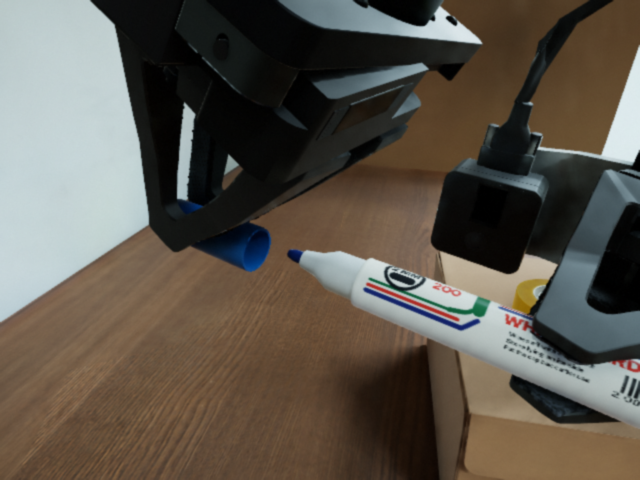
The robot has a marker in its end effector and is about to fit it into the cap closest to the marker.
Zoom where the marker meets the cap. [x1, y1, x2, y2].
[220, 200, 380, 360]
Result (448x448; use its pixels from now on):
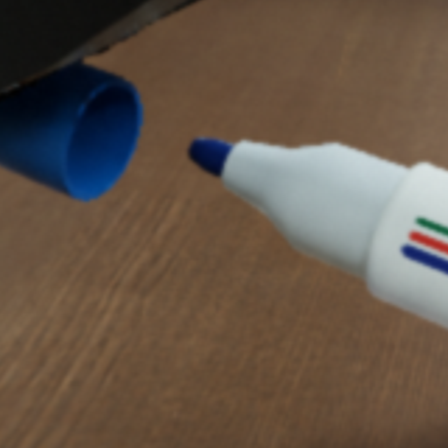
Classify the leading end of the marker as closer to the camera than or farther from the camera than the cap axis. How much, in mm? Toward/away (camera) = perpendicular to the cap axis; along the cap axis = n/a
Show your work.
Leading end at (189, 146), cap at (103, 139)
Gap along the axis ≈ 9.1 mm
Pushed straight in, it lands at (127, 122)
Its miss has a component of 16.2 px farther from the camera
Scale that way ≈ 4.45 px/mm
Offset = 16.2 / 4.45 = 3.6 mm
Final answer: Farther, 3.6 mm
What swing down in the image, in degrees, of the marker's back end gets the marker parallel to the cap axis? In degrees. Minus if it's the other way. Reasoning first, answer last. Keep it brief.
Leading end at (189, 146)
30 mm back along its center line: (419, 237)
If it were straight, that would be at (420, 235)
The difference has a component of 2.3 px down in the image
At about 9.35 px/mm, that's 2.3 / 9.35 = 0.2 mm
Its back end leans asin(0.2 / 30) = 0° that way
Final answer: 0
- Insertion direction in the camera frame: [-0.85, -0.30, 0.42]
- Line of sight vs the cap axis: 58°
